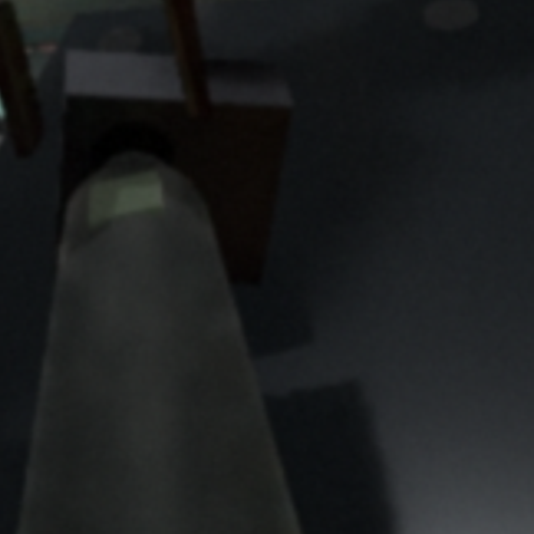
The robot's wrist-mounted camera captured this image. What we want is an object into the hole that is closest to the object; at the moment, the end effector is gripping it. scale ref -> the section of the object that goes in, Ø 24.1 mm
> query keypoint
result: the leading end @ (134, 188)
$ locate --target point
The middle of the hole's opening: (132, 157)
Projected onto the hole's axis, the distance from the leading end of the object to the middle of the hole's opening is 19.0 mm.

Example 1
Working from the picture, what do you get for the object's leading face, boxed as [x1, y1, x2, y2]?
[95, 151, 173, 226]

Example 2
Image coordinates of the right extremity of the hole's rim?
(174, 154)

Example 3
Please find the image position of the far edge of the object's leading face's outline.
(137, 226)

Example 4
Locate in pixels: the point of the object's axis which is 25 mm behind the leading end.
(136, 221)

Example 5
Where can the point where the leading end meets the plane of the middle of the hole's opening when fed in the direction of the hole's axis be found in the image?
(131, 152)

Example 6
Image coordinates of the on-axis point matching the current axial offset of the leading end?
(135, 194)

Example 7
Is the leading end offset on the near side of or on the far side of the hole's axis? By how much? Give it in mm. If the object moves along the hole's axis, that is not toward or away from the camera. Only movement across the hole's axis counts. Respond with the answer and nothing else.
near side, 1.9 mm

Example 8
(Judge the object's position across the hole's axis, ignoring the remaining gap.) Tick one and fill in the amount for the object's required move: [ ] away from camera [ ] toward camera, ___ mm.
Away from camera, 1.9 mm

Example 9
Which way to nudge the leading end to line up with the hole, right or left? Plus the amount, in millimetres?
right, 0.1 mm

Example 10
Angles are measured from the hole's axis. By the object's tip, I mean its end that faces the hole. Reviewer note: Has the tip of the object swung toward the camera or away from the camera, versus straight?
The tip has swung 15° away from the camera.

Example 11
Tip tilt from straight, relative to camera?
15° away from the camera.
